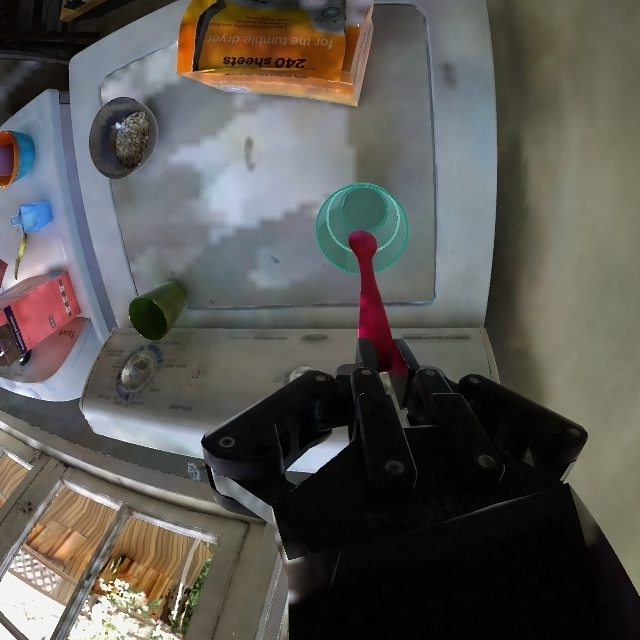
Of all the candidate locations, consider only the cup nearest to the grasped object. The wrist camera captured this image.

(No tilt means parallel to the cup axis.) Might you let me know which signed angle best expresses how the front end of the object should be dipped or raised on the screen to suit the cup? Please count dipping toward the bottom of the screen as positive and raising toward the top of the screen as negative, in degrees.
+14°
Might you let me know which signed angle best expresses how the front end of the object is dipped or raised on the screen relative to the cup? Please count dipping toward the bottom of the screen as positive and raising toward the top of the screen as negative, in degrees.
-14°
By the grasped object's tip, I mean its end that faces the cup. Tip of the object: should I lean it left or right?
Right.
